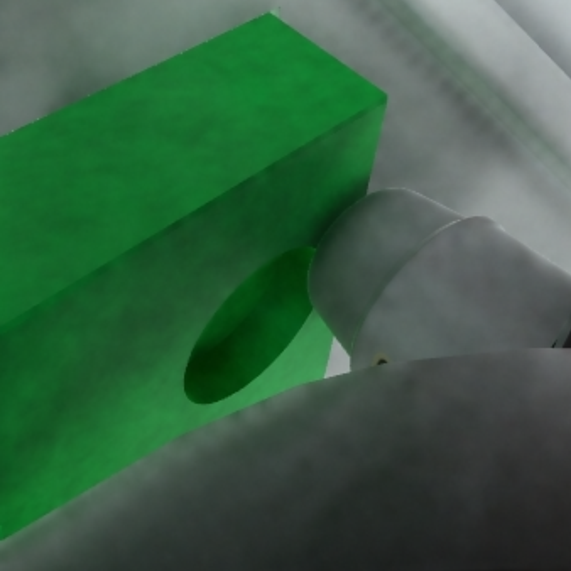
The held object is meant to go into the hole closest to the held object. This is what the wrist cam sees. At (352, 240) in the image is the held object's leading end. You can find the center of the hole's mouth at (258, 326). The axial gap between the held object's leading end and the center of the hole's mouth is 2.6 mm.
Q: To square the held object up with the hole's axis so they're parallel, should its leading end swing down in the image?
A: Yes

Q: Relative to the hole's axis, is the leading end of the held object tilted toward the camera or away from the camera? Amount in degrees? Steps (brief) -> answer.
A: Leading end at (352, 240)
30 mm back along its center line: (467, 336)
If it were straight, that would be at (474, 334)
The difference has a component of 3.6 px toward the camera
At about 1.33 px/mm, that's 3.6 / 1.33 = 2.7 mm
Its rear end leans asin(2.7 / 30) = 5° that way, so its leading end points away from the camera
So: 5 degrees away

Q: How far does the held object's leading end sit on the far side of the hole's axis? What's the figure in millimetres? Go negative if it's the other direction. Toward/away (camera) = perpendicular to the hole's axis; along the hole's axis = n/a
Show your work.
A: Leading end at (352, 240), hole at (258, 326)
Gap along the axis ≈ 2.6 mm
Pushed straight in, it lands at (342, 233)
Its miss has a component of 6.7 px away from the camera
Scale that way ≈ 2.07 px/mm
Offset = 6.7 / 2.07 = 3.2 mm
So: 3.2

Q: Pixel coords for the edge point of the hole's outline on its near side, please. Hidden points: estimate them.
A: (221, 305)

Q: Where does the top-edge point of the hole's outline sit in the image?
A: (319, 251)

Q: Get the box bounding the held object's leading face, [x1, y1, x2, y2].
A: [301, 184, 400, 294]

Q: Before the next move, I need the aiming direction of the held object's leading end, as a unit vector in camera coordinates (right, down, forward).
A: [-0.72, -0.58, 0.39]
